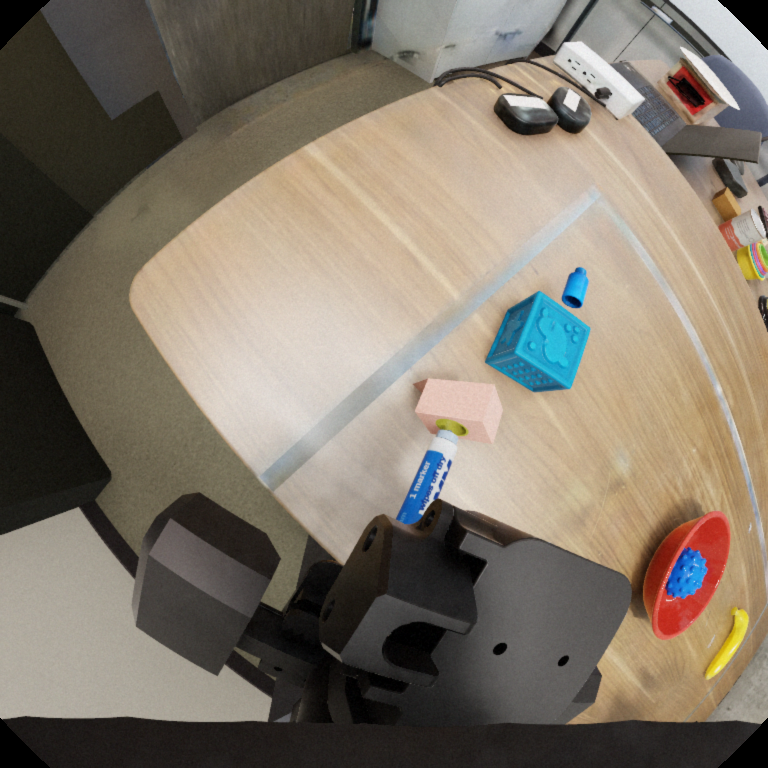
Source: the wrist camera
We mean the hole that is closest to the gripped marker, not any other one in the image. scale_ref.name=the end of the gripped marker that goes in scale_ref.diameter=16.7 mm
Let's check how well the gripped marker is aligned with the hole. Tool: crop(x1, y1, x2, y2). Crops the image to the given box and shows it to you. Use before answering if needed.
crop(380, 370, 540, 530)
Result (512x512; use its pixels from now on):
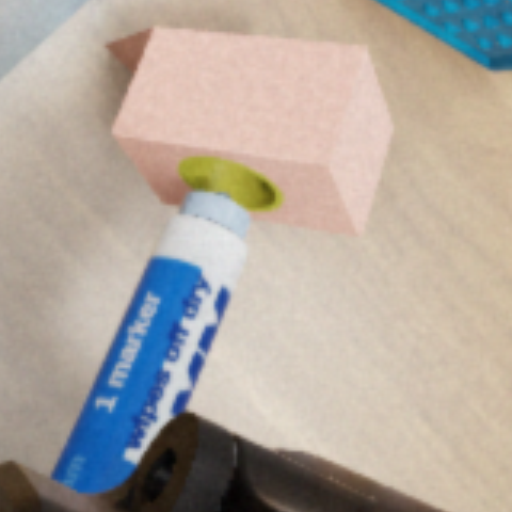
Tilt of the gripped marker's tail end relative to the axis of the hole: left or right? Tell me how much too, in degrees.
2° left
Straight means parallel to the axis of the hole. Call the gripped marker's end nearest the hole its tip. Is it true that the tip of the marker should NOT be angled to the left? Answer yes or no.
no
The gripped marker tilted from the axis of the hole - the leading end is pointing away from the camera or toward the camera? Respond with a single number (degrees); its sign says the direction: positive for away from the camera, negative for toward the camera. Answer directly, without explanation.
1
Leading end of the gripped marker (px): x=224, y=192
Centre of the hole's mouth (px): x=230, y=184
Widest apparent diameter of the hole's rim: 95 px
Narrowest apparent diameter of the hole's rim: 37 px
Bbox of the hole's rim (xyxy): [185, 160, 276, 208]
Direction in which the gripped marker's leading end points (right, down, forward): [0.42, -0.80, 0.43]
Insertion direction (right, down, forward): [0.39, -0.82, 0.43]
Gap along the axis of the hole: 2.8 mm
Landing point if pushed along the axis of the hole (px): x=229, y=180
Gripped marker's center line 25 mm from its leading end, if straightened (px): x=179, y=312
